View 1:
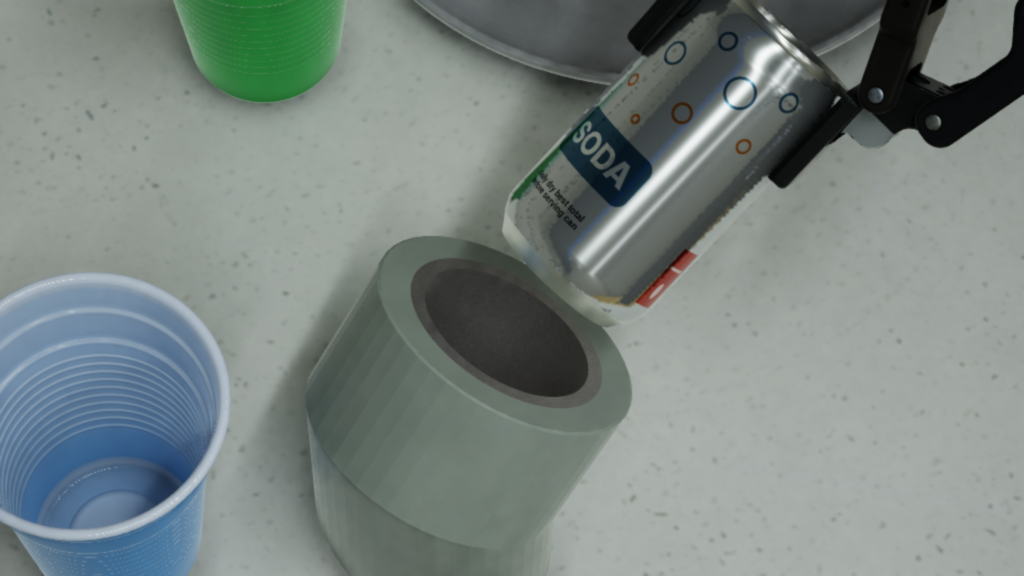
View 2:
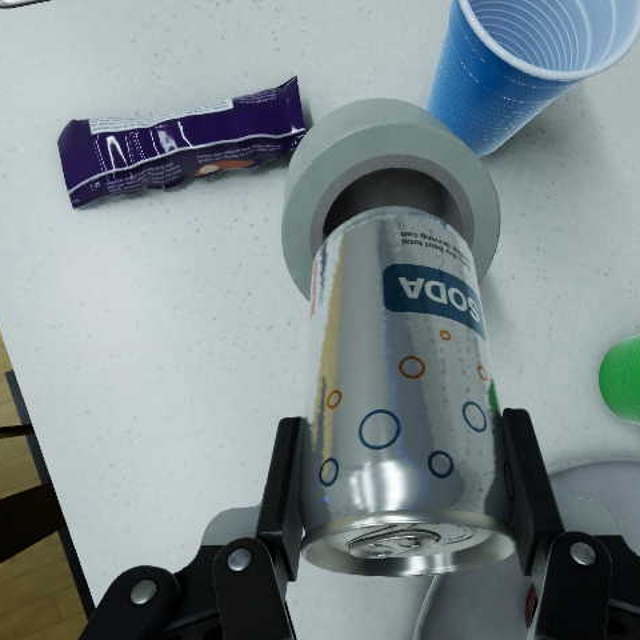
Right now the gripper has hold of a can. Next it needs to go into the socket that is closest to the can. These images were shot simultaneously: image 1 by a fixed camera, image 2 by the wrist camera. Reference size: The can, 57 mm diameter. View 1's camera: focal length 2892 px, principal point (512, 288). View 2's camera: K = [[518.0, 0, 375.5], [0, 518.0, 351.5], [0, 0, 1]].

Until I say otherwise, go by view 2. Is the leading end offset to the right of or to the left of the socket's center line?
left
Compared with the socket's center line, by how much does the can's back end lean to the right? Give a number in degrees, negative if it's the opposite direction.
-11
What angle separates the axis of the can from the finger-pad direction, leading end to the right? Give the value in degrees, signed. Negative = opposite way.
-1
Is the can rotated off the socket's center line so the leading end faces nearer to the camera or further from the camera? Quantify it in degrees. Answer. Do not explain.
18 degrees nearer
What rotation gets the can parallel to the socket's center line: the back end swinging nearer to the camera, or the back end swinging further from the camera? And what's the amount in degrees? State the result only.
18 degrees nearer
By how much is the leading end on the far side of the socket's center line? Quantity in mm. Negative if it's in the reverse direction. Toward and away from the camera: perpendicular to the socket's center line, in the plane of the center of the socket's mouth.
-8.3
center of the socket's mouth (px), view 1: (507, 331)
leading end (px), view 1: (555, 278)
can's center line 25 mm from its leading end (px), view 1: (609, 220)
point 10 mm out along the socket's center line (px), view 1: (522, 309)
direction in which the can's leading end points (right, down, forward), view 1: [-0.67, 0.72, 0.17]
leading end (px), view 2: (391, 254)
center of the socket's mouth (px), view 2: (393, 240)
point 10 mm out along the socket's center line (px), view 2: (396, 249)
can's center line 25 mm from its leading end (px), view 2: (394, 307)
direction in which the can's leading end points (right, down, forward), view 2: [-0.02, -0.82, 0.57]
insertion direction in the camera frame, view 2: [-0.12, -0.57, 0.81]
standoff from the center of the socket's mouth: 30.3 mm
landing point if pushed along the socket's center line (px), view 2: (381, 224)
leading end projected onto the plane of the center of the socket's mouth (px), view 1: (508, 347)
